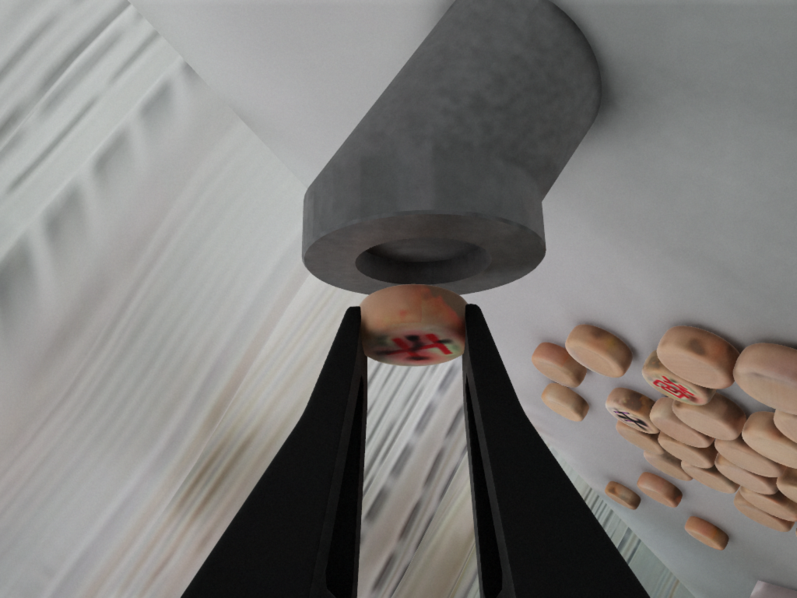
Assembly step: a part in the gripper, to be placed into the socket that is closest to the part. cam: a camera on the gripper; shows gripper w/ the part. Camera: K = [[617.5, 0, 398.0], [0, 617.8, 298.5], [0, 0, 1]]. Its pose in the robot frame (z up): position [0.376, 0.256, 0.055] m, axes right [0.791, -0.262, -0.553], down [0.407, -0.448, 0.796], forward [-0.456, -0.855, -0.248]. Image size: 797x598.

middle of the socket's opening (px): [423, 263]
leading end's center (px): [413, 307]
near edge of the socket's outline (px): [423, 237]
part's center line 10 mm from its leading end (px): [413, 347]
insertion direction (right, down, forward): [-0.02, -0.96, 0.29]
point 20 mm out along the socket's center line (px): [425, 349]
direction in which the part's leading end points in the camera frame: [0.00, -0.89, 0.45]
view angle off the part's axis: 64 degrees
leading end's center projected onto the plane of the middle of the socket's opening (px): [412, 272]

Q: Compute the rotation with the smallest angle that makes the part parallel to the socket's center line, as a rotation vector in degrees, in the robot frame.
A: [8, -2, -6]

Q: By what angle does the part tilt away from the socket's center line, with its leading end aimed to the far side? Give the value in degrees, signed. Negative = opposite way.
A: +10

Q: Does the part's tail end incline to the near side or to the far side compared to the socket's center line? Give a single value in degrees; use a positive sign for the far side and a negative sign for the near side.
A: -10

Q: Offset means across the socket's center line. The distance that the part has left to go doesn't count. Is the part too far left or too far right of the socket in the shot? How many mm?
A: Left, 2.5 mm

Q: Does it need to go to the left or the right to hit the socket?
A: right

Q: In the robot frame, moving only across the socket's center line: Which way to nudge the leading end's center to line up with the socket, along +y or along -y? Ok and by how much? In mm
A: 5.3 mm +y

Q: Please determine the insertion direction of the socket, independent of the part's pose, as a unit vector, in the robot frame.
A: [-0.53, 0.18, -0.82]

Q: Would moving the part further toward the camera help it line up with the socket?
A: Yes

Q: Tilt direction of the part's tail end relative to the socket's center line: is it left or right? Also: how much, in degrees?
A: 0 degrees

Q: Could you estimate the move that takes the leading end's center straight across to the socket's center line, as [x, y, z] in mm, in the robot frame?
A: [3.8, 5.3, -1.3]
